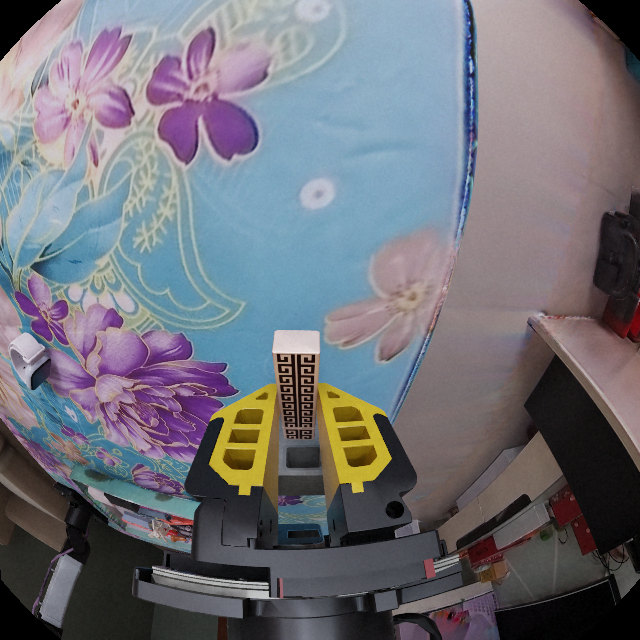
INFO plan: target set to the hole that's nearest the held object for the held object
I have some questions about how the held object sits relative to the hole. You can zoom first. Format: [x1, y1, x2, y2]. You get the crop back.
[210, 340, 380, 510]
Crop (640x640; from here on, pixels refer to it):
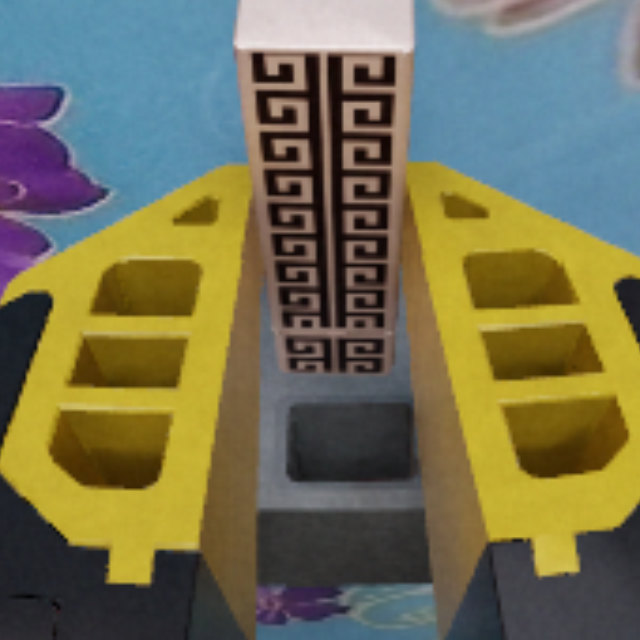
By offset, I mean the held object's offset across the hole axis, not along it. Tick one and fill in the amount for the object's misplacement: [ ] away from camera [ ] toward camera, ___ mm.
Away from camera, 7.3 mm
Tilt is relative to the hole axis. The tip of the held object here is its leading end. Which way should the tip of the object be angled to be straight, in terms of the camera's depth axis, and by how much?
Toward the camera, 10°
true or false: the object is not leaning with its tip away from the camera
false
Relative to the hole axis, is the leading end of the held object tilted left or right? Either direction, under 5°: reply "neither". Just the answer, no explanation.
neither
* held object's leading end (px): (335, 343)
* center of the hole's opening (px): (350, 441)
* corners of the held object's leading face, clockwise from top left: (282, 308), (390, 310), (390, 378), (278, 376)
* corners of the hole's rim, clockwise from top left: (288, 403), (412, 402), (417, 480), (286, 482)
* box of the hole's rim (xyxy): [286, 402, 417, 482]
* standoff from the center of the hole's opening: 20.1 mm
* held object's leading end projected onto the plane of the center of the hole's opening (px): (339, 407)
